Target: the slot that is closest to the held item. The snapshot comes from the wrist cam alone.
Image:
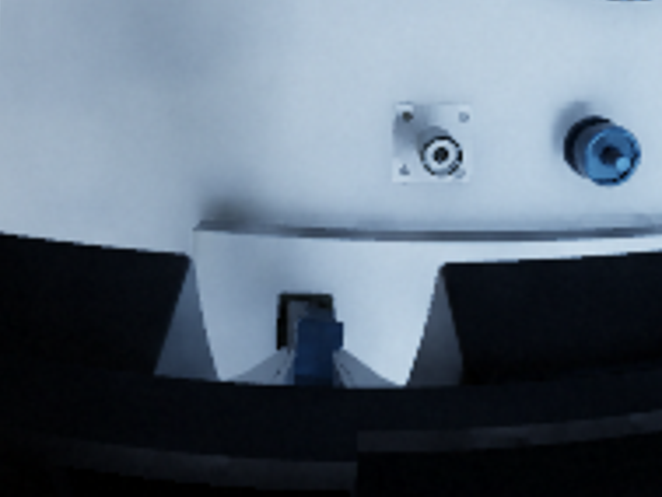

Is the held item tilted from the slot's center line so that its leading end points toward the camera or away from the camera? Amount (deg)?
0°
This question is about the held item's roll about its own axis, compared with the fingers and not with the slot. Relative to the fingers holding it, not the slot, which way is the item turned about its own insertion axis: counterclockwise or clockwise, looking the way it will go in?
Clockwise
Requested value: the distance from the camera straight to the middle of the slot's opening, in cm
18.4 cm
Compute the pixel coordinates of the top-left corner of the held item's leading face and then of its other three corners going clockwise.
(305, 305), (335, 309), (322, 381), (293, 377)
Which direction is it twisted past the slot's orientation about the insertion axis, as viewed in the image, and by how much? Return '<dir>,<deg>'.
clockwise,6
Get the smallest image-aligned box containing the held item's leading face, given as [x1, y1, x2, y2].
[293, 305, 335, 381]
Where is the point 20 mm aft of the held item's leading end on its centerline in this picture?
(313, 385)
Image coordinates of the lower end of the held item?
(314, 344)
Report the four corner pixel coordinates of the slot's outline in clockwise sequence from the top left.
(288, 300), (323, 302), (318, 380), (284, 377)
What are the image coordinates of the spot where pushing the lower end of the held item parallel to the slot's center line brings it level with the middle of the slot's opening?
(314, 342)
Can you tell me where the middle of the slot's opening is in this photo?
(303, 341)
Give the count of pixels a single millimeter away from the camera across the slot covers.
4.0
